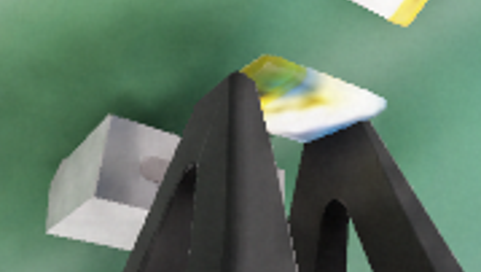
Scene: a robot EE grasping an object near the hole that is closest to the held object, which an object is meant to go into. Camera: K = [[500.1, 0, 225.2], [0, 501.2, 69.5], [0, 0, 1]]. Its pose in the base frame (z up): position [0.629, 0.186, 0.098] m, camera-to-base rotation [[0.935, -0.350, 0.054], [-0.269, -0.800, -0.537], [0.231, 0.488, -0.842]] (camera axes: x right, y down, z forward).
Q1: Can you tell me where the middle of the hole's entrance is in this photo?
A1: (195, 180)
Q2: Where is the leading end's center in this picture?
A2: (255, 121)
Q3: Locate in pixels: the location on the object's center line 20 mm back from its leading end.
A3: (323, 85)
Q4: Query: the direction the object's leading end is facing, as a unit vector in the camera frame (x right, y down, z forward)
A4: [-0.49, 0.37, 0.79]
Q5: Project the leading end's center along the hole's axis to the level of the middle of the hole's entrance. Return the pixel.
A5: (202, 156)
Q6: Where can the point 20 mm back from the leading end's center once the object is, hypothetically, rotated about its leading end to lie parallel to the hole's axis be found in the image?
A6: (327, 76)
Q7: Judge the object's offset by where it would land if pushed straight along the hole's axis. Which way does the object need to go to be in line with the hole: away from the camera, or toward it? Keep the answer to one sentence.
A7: It needs to go toward the camera.
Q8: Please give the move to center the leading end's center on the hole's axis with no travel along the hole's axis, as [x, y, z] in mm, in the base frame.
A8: [-2.9, -1.4, 5.0]
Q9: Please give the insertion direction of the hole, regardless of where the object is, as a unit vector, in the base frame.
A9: [-0.61, -0.60, -0.52]
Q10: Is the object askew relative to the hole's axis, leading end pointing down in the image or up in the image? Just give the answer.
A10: up
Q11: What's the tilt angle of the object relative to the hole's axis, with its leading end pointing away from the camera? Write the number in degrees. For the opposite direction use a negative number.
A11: 5
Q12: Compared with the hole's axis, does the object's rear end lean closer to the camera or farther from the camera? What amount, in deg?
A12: closer, 5°
